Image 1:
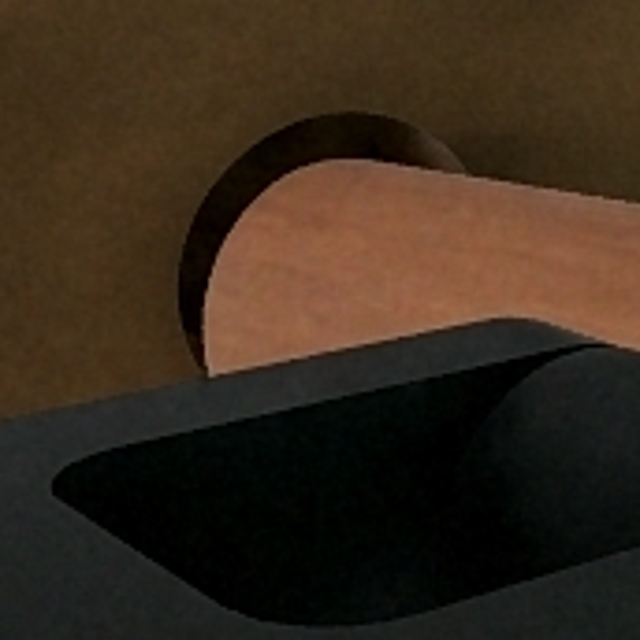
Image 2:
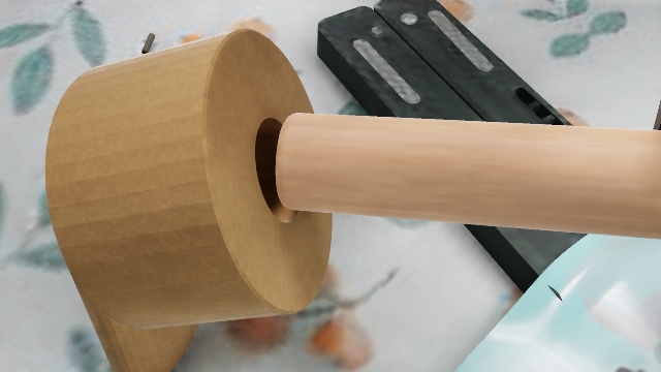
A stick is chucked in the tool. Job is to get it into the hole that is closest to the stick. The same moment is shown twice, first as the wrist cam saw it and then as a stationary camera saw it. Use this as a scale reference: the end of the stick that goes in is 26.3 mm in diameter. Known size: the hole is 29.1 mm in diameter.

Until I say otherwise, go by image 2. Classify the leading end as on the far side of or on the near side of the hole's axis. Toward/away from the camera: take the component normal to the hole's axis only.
Near side

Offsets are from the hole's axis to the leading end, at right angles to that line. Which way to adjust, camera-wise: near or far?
Far.

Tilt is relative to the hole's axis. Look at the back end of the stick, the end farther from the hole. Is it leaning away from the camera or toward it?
Away

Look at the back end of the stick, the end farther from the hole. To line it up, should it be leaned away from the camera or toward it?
Toward it

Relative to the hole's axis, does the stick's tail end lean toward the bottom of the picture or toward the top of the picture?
Down

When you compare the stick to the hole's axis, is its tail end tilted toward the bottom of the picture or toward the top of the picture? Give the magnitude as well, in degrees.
Down, 14°

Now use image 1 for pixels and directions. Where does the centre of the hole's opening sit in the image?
(340, 273)

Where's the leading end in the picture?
(320, 304)

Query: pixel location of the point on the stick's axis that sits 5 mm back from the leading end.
(353, 313)

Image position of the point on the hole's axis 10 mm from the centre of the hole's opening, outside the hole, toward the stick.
(378, 304)

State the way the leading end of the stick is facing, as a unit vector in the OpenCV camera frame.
[-0.66, -0.02, 0.75]

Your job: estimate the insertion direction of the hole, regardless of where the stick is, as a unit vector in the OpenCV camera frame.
[-0.42, -0.11, 0.90]

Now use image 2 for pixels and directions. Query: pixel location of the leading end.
(285, 160)

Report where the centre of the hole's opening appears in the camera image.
(279, 169)

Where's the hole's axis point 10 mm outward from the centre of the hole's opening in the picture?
(313, 163)

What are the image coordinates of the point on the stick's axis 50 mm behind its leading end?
(473, 172)

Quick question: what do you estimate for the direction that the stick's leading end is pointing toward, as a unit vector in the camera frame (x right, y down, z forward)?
[-0.98, -0.07, 0.16]

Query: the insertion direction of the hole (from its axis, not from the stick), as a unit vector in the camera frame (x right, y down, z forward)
[-0.93, 0.16, 0.34]

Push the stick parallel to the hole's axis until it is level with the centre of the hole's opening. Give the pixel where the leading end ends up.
(274, 162)

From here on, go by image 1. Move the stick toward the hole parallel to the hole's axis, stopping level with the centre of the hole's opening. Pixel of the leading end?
(309, 295)
